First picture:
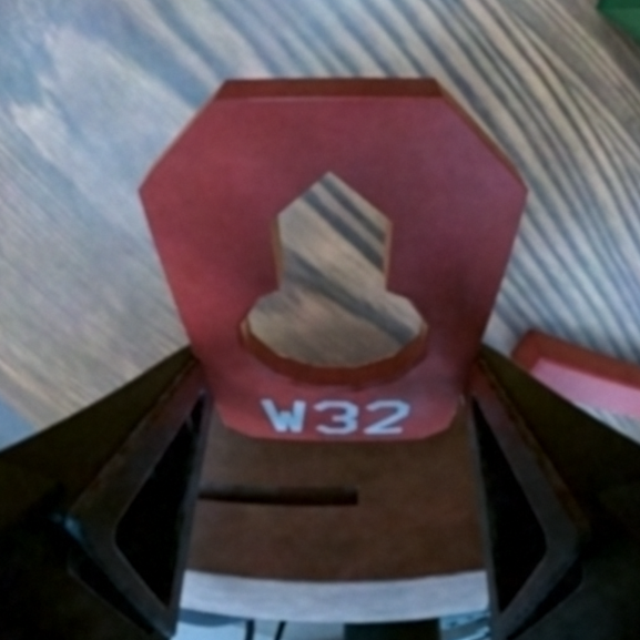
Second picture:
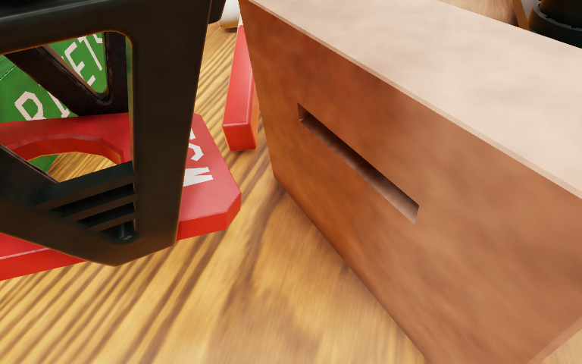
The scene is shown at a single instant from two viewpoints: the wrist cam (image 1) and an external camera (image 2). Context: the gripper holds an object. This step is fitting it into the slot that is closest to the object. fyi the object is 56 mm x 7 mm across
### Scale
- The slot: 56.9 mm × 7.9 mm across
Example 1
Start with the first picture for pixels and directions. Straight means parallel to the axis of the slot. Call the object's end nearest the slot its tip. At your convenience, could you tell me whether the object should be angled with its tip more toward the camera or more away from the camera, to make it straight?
Toward
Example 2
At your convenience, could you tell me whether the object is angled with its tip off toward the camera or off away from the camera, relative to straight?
Away
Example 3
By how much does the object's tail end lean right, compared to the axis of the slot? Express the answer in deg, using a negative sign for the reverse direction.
+0.7
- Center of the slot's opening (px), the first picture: (266,495)
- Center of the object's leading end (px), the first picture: (336,429)
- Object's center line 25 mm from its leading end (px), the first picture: (335,383)
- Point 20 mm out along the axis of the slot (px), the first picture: (252,459)
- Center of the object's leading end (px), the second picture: (218,157)
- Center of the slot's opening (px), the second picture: (347,154)
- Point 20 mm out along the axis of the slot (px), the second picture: (290,183)
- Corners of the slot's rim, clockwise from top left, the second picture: (297,102), (419,205), (414,224), (299,120)
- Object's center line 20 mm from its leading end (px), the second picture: (152,166)
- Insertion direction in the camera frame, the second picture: [0.85, -0.43, 0.29]
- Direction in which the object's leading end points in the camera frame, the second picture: [0.89, -0.17, 0.41]
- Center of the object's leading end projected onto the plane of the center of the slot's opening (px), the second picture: (303,118)
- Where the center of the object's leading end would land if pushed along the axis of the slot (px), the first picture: (347,493)
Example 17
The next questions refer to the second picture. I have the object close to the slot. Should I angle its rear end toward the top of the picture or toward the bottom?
Bottom
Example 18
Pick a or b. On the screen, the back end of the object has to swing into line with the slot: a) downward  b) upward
a
